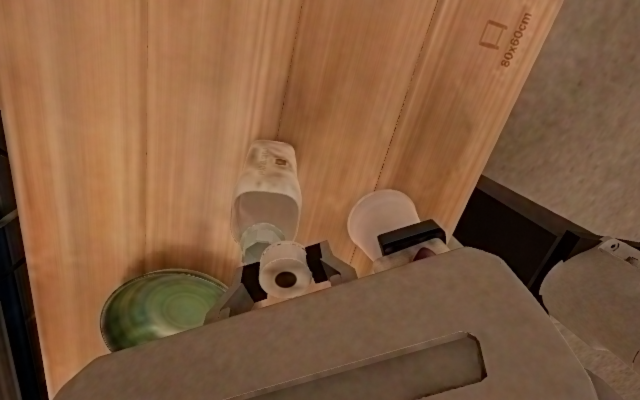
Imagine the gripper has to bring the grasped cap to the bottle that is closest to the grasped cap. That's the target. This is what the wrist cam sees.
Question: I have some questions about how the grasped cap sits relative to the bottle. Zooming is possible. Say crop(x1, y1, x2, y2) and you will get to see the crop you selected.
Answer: crop(210, 170, 380, 340)
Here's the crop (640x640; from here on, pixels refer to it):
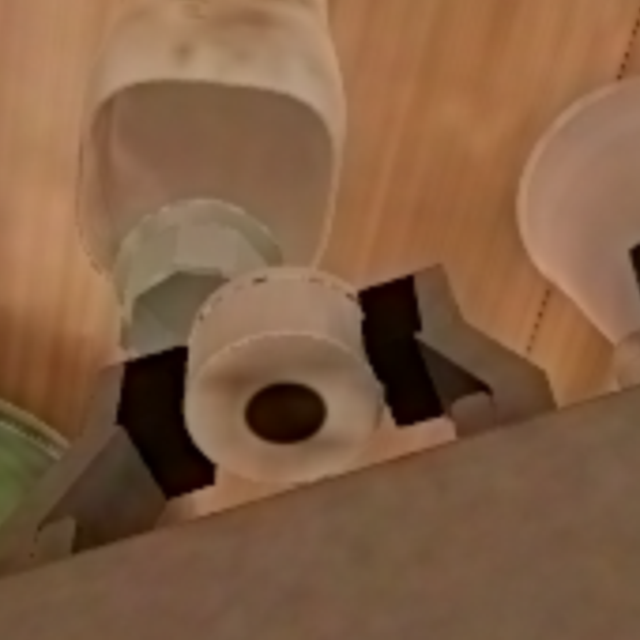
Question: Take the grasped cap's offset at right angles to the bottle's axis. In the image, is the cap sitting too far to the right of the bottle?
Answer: Yes
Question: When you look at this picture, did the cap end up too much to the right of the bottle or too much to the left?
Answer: right
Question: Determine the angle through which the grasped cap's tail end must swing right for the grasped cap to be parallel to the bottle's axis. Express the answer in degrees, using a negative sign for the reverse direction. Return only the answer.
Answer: 0
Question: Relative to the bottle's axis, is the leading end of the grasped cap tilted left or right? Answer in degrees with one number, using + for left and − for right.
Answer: 0
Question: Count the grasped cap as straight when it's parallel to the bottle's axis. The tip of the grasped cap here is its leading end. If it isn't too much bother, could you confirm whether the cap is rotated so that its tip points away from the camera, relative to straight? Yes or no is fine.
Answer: No
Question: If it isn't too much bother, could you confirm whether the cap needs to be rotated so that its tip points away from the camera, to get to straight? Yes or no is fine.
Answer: Yes
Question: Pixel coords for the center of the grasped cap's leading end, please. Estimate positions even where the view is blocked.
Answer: [285, 340]
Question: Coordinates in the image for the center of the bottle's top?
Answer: [194, 327]
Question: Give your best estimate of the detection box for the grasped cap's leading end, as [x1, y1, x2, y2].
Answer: [190, 264, 378, 410]
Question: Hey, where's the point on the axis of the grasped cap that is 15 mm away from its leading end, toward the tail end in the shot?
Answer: [285, 402]
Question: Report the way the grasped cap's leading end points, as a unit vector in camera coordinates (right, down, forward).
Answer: [-0.11, -0.48, 0.87]
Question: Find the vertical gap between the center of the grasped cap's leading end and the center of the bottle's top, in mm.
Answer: 4.4 mm
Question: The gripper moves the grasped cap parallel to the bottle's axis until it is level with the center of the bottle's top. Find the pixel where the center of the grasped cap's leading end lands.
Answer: [285, 324]
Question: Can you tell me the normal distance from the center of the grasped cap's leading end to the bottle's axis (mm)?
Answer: 15.4 mm
